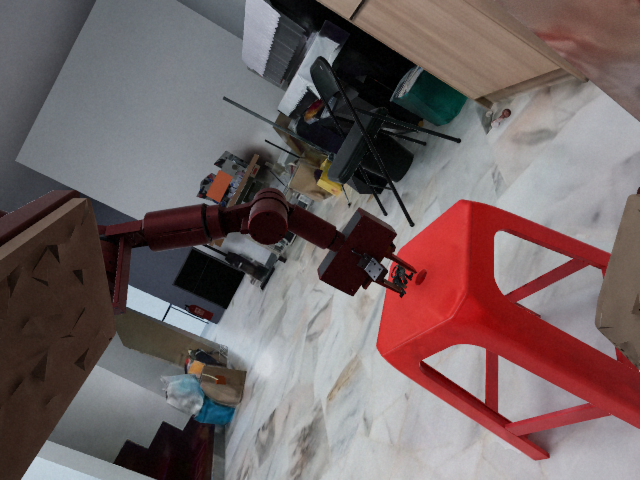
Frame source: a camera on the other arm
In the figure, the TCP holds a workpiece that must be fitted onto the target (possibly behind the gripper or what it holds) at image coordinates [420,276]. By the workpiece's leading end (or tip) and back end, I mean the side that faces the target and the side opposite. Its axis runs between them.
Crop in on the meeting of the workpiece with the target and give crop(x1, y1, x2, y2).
crop(320, 90, 610, 380)
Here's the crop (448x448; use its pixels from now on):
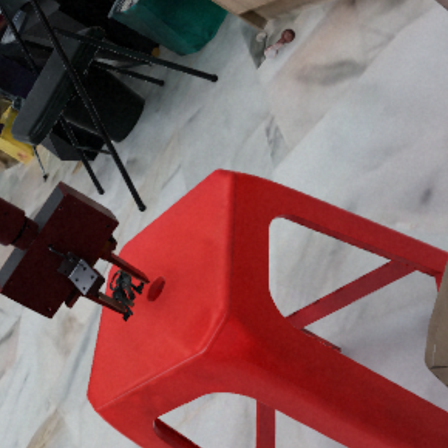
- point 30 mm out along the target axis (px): (136, 278)

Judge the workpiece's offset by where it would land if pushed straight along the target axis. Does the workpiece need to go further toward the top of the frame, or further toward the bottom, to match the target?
Further toward the top

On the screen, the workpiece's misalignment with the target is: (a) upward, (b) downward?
(b) downward
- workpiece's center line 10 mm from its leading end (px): (122, 286)
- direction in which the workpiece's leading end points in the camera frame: [0.84, 0.47, 0.27]

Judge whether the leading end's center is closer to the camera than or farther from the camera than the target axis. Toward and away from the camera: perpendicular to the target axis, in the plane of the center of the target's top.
closer

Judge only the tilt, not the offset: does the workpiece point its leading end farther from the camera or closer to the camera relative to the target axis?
farther
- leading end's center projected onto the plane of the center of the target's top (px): (154, 303)

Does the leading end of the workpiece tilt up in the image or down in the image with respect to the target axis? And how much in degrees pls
2 deg down
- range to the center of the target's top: 93.8 cm
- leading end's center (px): (129, 290)
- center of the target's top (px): (155, 288)
